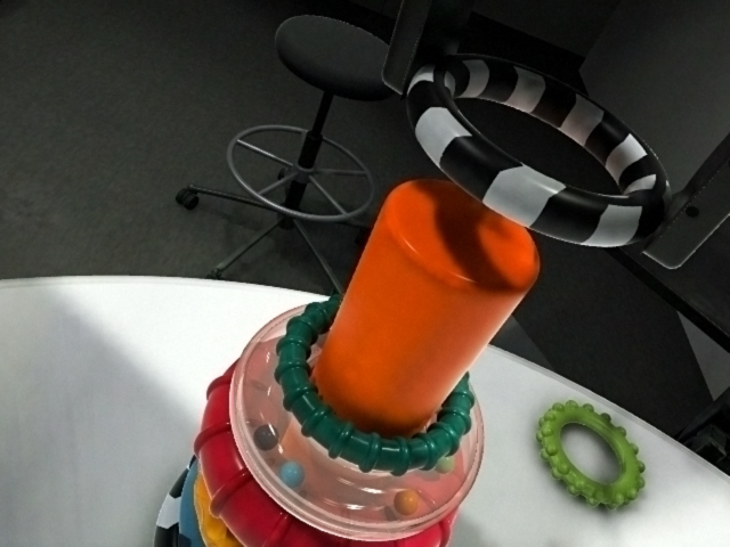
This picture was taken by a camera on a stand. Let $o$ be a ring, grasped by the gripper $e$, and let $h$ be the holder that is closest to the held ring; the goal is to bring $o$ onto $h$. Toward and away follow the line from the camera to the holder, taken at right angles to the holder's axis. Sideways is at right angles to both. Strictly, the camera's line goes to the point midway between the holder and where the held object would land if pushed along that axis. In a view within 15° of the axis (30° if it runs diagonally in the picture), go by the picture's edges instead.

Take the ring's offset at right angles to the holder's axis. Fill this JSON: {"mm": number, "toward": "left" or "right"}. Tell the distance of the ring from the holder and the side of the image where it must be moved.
{"mm": 4.2, "toward": "left"}

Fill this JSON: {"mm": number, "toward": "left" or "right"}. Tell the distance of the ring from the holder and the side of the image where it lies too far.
{"mm": 4.2, "toward": "right"}

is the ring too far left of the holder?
no

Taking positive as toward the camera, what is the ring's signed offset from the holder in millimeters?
-3.6 mm

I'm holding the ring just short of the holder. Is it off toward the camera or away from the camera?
It's off away from the camera.
